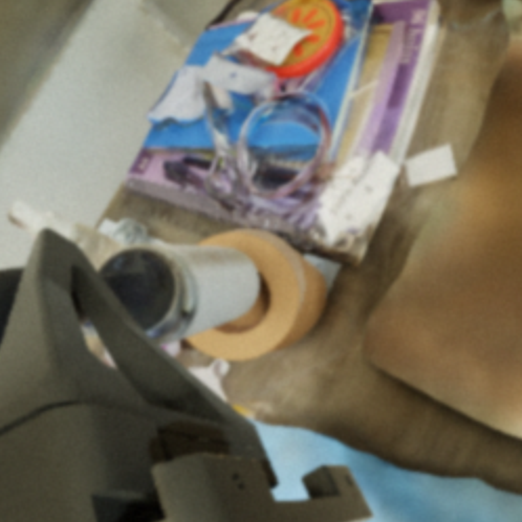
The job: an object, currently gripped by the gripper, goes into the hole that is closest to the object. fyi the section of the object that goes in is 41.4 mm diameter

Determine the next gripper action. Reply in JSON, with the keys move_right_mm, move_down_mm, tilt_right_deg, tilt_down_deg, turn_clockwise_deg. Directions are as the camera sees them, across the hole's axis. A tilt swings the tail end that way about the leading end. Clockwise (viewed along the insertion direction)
{"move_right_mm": 3.8, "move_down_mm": 9.3, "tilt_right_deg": 4, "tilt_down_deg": 6, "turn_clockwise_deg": 0}
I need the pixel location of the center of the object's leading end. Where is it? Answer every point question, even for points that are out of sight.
[223, 283]
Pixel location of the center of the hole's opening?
[232, 298]
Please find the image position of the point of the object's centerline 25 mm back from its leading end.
[208, 286]
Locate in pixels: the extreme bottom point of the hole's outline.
[232, 334]
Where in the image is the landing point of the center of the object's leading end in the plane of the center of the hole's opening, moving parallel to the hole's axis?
[226, 281]
